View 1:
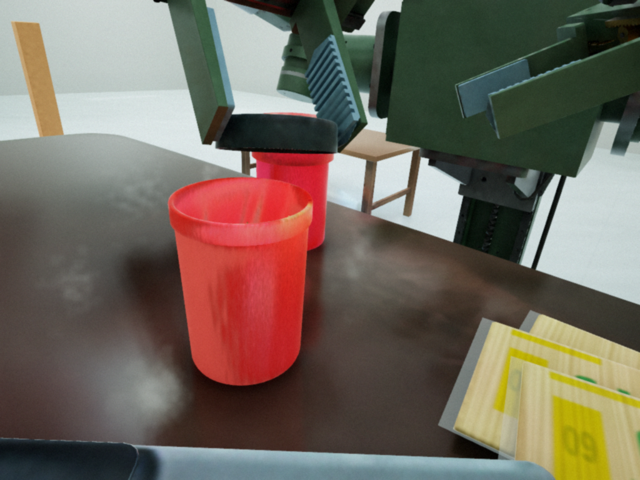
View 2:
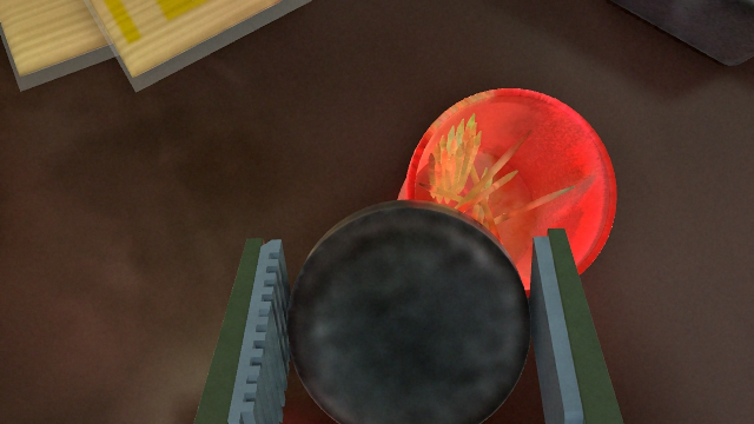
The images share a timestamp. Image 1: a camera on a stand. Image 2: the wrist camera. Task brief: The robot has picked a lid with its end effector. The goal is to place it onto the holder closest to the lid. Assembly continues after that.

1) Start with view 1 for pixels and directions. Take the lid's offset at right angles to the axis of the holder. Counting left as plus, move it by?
13.6 mm
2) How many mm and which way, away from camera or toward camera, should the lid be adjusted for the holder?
36.4 mm toward the camera.
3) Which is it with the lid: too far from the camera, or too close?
Too far from the camera, 36.4 mm.
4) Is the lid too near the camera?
No
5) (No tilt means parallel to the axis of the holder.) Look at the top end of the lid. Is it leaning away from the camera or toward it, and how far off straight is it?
Away from the camera, 15 degrees
